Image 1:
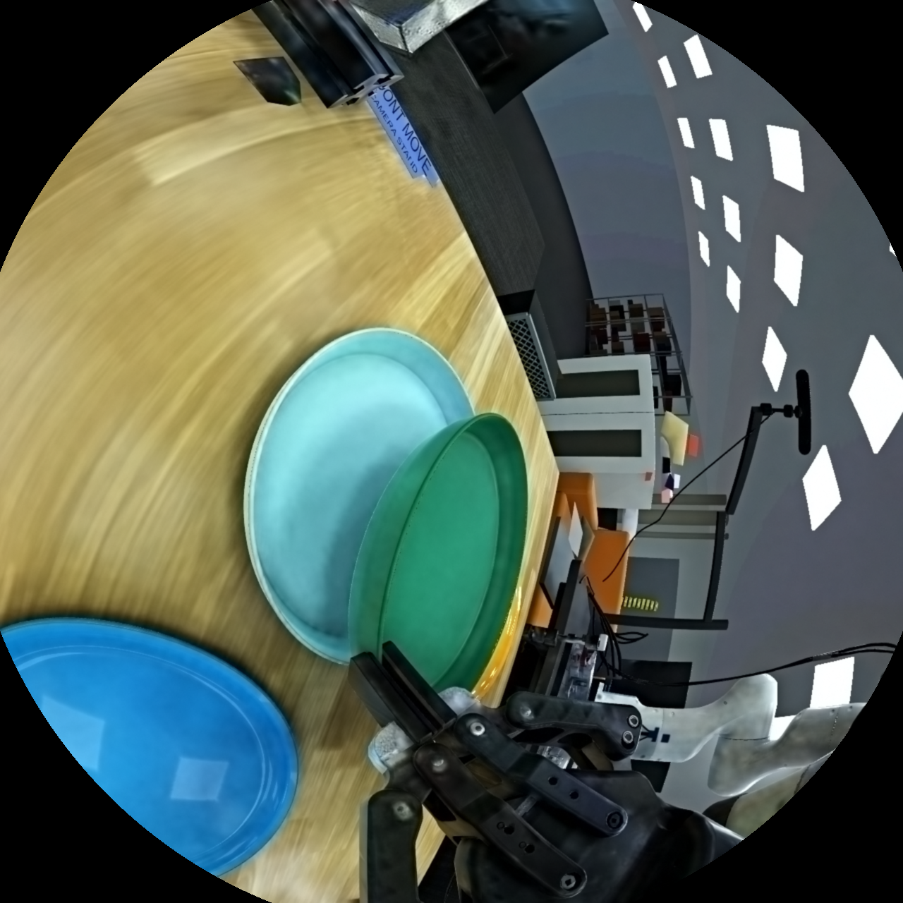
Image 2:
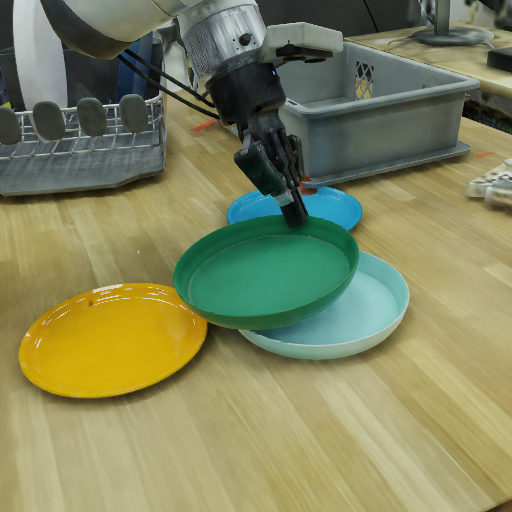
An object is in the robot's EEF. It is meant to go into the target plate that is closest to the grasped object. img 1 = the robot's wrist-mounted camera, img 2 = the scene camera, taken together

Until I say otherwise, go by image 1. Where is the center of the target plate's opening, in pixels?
(411, 502)
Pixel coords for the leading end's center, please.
(446, 571)
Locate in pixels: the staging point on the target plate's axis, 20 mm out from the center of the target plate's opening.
(442, 505)
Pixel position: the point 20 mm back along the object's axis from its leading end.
(477, 579)
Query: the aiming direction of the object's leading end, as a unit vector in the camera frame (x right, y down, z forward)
[-0.89, -0.09, 0.45]
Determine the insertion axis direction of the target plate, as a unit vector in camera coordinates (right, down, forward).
[-0.85, 0.00, 0.52]
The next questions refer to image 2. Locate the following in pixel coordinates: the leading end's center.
(268, 278)
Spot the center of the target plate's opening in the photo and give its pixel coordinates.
(314, 288)
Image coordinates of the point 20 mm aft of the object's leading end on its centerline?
(265, 261)
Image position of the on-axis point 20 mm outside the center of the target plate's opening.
(314, 271)
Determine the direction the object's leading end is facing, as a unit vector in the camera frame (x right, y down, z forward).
[0.16, 0.85, 0.51]
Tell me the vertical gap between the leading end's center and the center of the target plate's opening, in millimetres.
11.0 mm
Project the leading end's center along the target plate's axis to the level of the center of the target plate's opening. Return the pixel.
(268, 287)
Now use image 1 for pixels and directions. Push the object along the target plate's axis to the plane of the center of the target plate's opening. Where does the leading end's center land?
(431, 567)
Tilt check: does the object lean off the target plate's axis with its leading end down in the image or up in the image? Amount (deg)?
Up, 3 degrees
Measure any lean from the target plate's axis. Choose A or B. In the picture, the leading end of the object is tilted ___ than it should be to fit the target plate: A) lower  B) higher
B
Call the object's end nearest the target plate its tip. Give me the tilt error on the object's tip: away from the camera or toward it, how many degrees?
Toward the camera, 6°
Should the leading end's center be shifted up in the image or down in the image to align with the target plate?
Up
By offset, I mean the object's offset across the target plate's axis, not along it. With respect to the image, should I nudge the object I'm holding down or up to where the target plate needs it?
up
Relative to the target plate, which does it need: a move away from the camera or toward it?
toward
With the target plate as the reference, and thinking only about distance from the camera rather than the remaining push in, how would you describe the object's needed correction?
Closer to the camera
